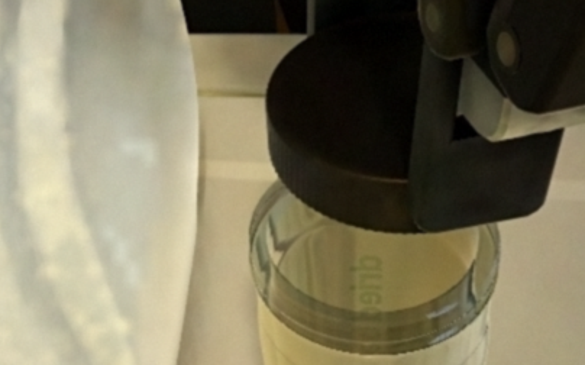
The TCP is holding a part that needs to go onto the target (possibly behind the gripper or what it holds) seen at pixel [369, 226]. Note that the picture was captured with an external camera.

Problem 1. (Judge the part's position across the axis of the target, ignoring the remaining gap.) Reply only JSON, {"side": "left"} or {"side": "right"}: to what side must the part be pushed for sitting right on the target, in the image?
{"side": "left"}
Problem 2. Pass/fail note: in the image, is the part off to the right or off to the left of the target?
Off to the right
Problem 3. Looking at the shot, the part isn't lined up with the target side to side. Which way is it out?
Right
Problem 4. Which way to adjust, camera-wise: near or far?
Near.
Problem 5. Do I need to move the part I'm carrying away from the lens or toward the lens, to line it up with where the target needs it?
I need to move it toward the lens.
